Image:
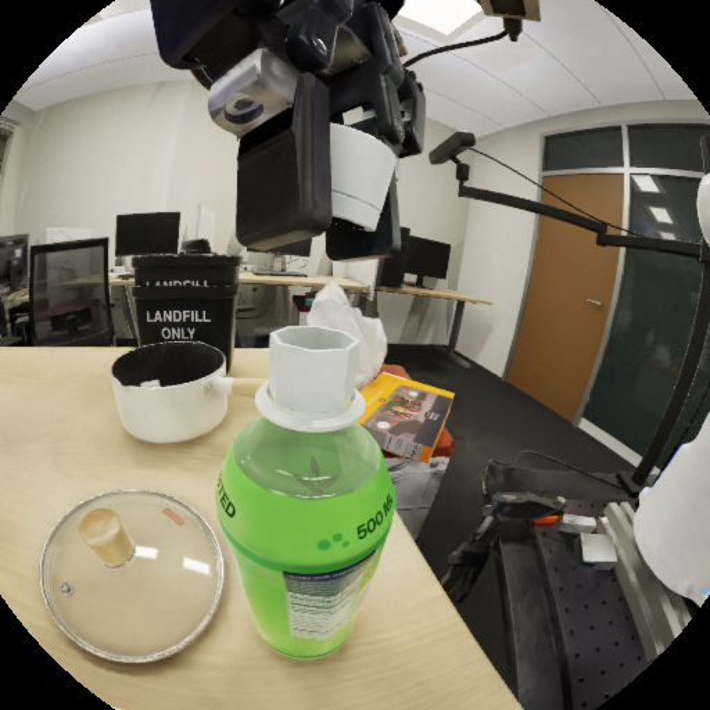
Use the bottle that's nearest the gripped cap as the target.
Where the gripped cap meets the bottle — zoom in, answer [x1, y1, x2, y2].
[90, 130, 430, 470]
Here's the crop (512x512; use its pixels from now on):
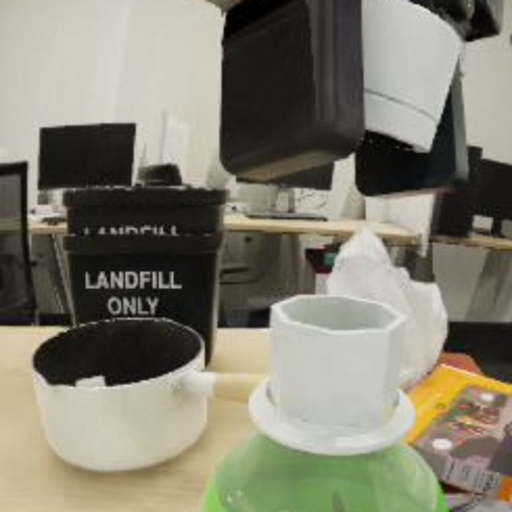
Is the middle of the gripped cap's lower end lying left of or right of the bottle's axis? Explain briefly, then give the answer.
Leading end at [343, 130], bottle at [338, 311]
Gap along the axis ≈ 31.7 mm
Pushed straight on, it lands at [325, 310]
Its miss has a component of 13.2 px left
Scale that way ≈ 5.56 px/mm
Offset = 13.2 / 5.56 = 2.4 mm
So: Left
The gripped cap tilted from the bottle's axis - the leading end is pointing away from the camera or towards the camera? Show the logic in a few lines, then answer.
If it were straight, the gripped cap would be seen about 97° from end-on
It's seen about 95° from end-on
Its top leans 97 - 95 = 2° towards the camera, so its leading end points away from the camera
So: Away
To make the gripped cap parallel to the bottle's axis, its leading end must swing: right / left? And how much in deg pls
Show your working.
Leading end at [343, 130]
20 mm back along its center line: [377, 24]
If it were straight, that would be at [359, 22]
The difference has a component of 18.5 px right
At about 5.9 px/mm, that's 18.5 / 5.9 = 3.1 mm
Its top leans asin(3.1 / 20) = 9° that way, so its leading end points left
So: 9 degrees right
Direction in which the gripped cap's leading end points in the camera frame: [-0.28, 0.90, 0.33]
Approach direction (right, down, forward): [-0.12, 0.94, 0.32]
